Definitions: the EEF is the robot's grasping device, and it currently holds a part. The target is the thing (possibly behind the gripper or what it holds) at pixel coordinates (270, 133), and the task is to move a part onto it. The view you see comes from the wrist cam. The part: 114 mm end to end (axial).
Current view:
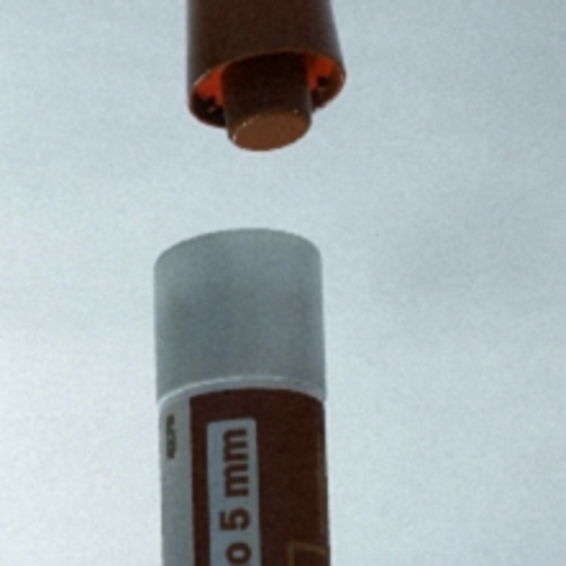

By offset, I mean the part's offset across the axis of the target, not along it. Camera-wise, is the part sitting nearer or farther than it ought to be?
nearer
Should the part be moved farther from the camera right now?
Yes
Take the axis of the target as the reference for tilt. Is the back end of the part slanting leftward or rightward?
It slants leftward.
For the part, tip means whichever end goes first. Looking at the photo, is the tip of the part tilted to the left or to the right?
To the right.
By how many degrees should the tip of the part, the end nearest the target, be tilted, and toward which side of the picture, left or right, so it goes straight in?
3.7° to the left
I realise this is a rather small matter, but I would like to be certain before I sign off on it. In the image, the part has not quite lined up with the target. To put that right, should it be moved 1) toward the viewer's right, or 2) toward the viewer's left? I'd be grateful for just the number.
1
